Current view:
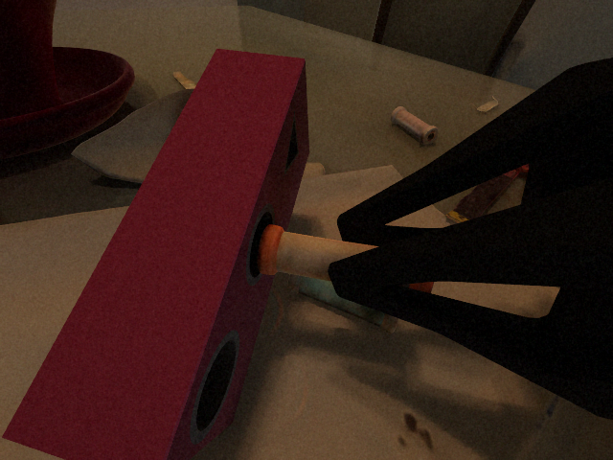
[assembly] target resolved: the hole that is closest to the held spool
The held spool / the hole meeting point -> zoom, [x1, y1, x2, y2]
[240, 190, 370, 320]
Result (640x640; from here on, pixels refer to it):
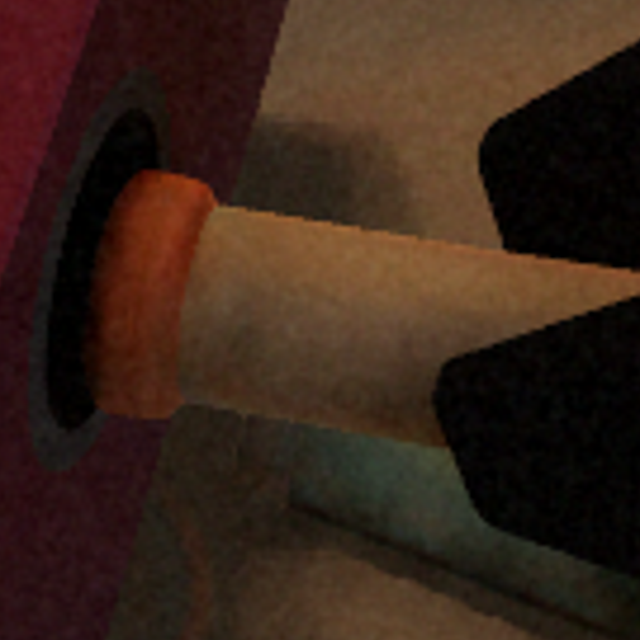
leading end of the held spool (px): x=117, y=288
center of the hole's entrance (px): x=108, y=268
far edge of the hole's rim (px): x=147, y=278
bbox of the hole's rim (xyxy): [45, 108, 159, 430]
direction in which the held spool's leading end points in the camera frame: [-0.98, -0.15, 0.13]
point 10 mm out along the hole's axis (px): x=238, y=295
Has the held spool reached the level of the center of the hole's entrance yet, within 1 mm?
yes
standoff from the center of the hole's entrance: 0.6 mm
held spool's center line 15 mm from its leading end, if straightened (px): x=311, y=329
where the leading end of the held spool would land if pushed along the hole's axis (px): x=110, y=287
